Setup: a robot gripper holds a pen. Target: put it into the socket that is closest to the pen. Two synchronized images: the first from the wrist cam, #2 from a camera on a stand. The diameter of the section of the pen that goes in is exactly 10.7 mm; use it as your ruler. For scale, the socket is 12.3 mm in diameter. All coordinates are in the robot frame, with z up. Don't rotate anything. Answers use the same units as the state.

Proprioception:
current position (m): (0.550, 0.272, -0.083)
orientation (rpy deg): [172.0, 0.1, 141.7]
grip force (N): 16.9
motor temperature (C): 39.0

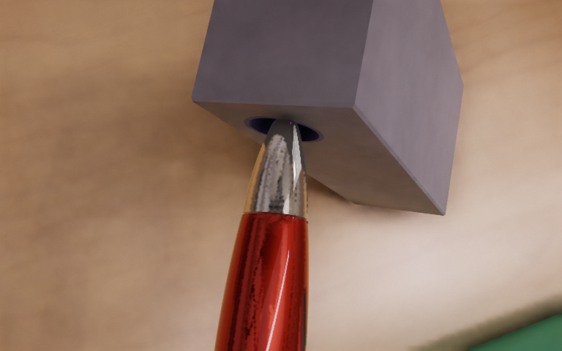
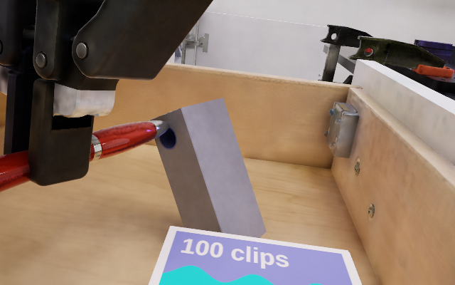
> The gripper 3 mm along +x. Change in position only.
(0.003, 0.000, 0.000)
